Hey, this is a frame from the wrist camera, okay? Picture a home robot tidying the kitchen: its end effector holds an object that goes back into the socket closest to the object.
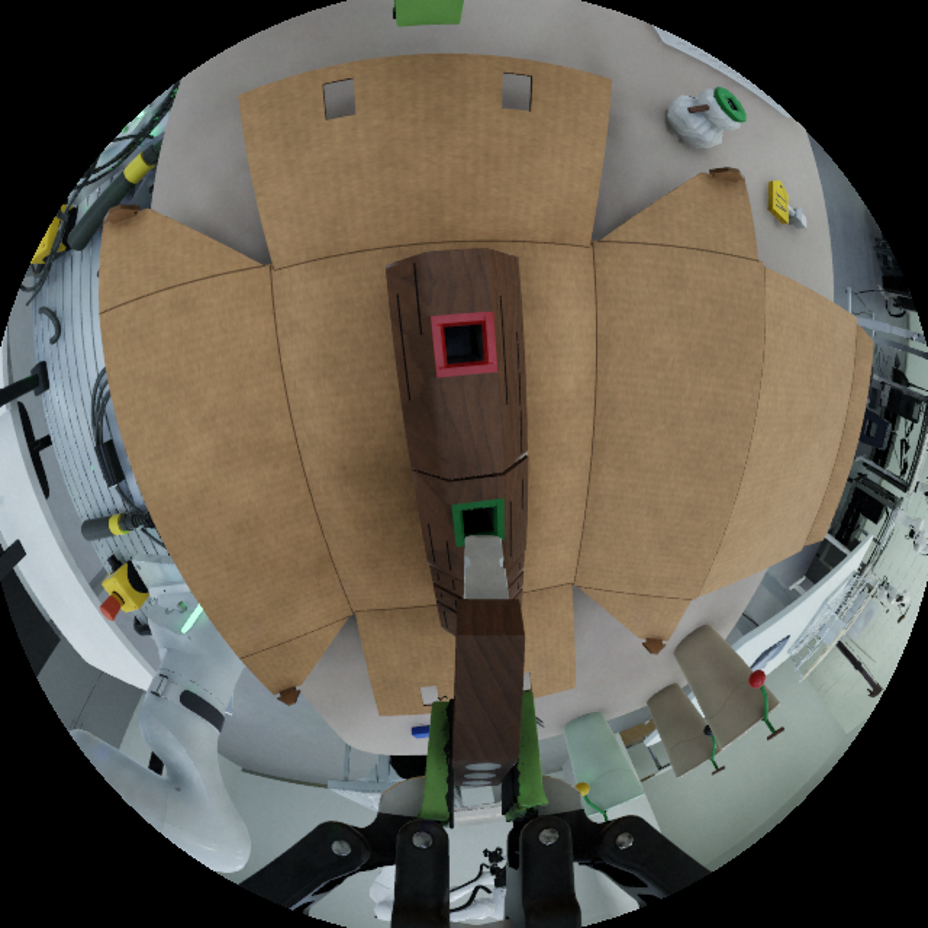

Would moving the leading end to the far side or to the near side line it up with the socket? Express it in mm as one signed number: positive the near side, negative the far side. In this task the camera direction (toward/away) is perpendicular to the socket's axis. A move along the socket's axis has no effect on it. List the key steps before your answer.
Leading end at (481, 544), socket at (479, 523)
Gap along the axis ≈ 19.7 mm
Pushed straight in, it lands at (473, 515)
Its miss has a component of 9.0 px to the near side
Scale that way ≈ 2.03 px/mm
Offset = 9.0 / 2.03 = 4.4 mm
So: -4.4
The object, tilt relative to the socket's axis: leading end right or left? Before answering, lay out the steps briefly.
Leading end at (481, 544)
50 mm back along its center line: (488, 669)
If it were straight, that would be at (515, 665)
The difference has a component of 26.9 px left
At about 4.19 px/mm, that's 26.9 / 4.19 = 6.4 mm
Its rear end leans asin(6.4 / 50) = 7° that way, so its leading end points right
So: right
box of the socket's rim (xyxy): [460, 506, 496, 539]
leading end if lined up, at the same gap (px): (488, 553)
